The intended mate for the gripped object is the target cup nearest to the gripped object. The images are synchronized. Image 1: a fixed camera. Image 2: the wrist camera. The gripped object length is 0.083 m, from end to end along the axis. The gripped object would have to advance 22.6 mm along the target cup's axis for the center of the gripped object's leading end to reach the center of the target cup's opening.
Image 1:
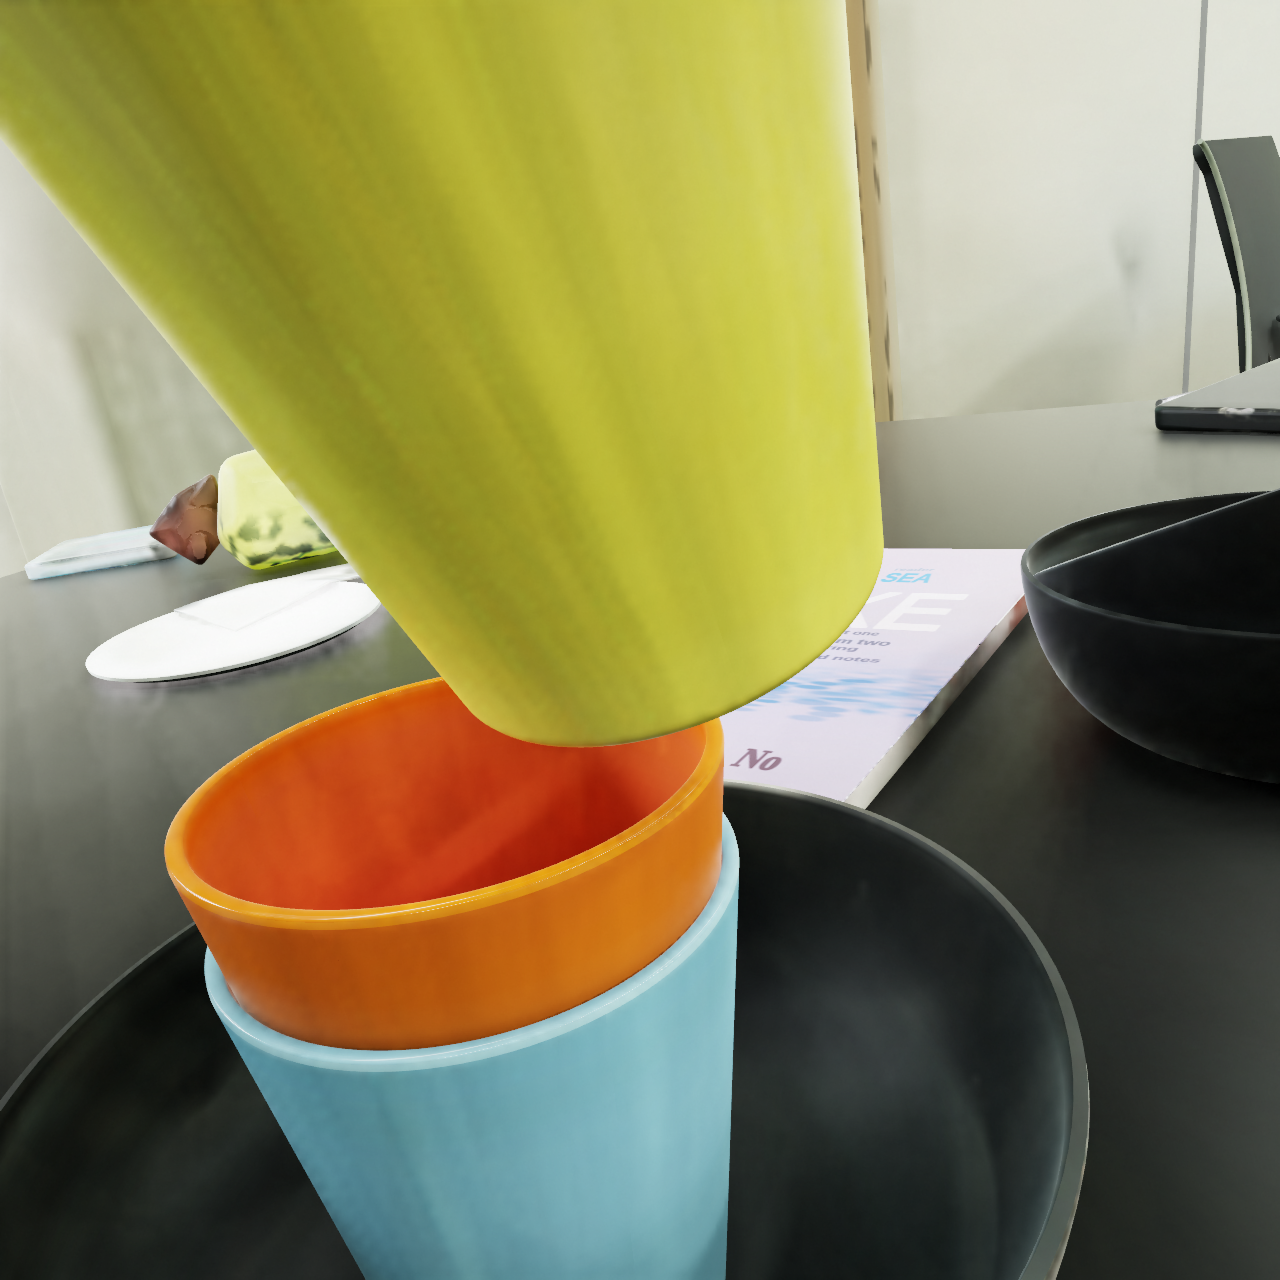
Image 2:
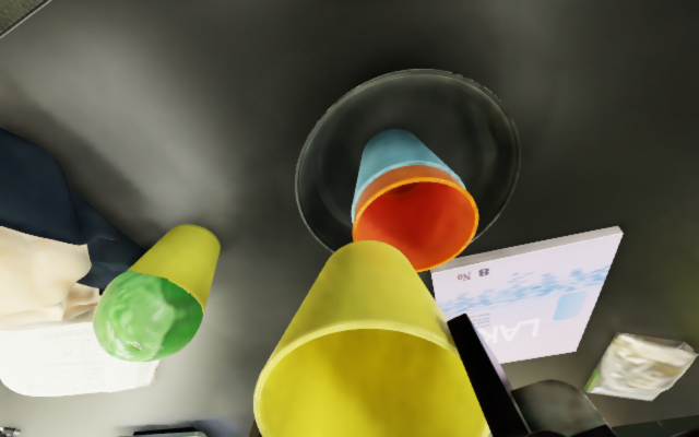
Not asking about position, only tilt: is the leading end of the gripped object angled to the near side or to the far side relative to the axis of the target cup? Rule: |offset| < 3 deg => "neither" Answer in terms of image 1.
far side
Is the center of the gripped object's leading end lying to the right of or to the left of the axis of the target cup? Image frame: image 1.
right
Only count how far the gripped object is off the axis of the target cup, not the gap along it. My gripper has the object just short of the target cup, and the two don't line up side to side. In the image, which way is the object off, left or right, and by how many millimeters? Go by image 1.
Right, 31.4 mm
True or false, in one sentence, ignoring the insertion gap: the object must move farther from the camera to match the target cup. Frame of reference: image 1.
True, it must move farther from the camera.
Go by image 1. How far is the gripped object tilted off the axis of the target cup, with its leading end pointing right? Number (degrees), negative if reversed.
13.5
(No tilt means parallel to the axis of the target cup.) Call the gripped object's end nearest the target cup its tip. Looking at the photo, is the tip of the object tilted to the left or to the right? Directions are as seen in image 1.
To the right.
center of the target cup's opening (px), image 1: (452, 759)
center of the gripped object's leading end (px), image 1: (663, 600)
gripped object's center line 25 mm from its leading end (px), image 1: (592, 421)
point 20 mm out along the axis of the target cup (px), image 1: (423, 628)
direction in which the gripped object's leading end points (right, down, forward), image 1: [0.33, 0.78, 0.53]
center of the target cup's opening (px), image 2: (414, 232)
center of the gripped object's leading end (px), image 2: (367, 280)
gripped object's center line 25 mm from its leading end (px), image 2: (368, 307)
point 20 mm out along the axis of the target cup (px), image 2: (421, 255)
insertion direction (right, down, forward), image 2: [-0.02, -0.62, 0.78]
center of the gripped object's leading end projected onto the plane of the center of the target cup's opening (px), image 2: (365, 253)
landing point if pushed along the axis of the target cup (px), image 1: (687, 763)
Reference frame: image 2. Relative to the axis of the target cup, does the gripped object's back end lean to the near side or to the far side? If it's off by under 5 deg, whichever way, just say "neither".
near side
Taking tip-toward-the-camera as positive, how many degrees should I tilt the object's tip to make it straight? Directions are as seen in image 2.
18.9 degrees
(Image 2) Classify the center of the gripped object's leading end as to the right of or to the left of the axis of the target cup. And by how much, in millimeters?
left, 33.6 mm
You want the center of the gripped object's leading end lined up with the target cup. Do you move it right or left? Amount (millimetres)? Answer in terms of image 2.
right, 33.6 mm
